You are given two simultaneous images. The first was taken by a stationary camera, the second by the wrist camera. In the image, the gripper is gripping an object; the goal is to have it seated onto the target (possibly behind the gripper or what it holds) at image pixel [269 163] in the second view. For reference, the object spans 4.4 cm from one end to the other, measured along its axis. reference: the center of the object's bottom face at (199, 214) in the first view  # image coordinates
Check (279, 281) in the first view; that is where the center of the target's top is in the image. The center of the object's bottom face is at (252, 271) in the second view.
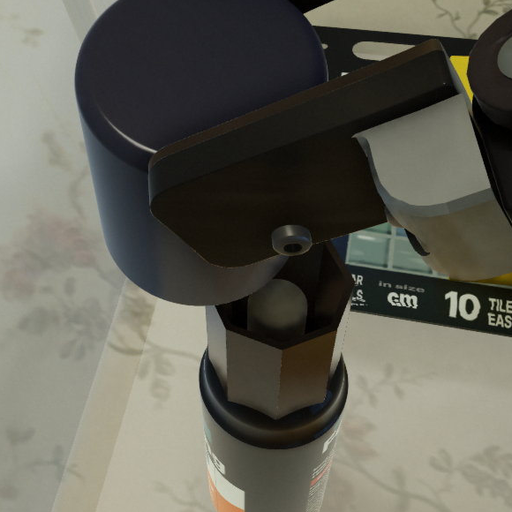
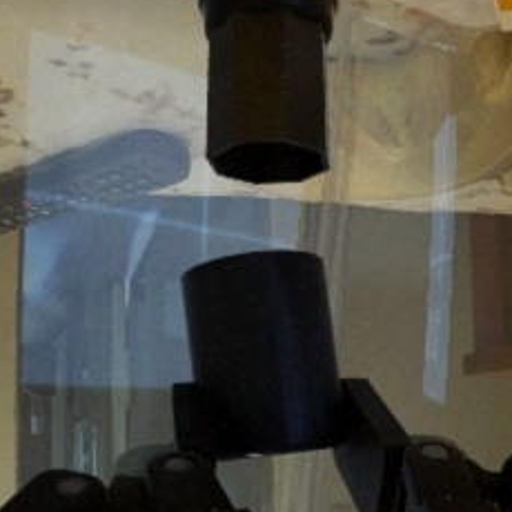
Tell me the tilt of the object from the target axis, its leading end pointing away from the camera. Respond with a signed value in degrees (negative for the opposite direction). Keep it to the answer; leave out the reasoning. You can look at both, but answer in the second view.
0.7
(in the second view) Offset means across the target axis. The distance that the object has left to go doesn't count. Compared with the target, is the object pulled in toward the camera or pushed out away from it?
Pushed out
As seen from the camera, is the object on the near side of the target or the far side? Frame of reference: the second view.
far
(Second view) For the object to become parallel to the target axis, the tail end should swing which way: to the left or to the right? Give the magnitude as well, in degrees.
Left, 7.9°
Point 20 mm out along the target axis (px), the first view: (283, 223)
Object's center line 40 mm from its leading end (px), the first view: (199, 79)
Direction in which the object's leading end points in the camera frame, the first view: [0.07, 0.48, 0.88]
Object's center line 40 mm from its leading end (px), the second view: (273, 438)
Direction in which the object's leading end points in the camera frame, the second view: [-0.12, -0.99, 0.08]
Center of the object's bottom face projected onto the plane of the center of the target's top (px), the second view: (252, 184)
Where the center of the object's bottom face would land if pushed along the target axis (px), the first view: (203, 278)
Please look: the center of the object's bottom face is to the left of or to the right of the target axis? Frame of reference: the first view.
Left
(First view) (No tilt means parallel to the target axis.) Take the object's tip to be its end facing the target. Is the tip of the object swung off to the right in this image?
No.
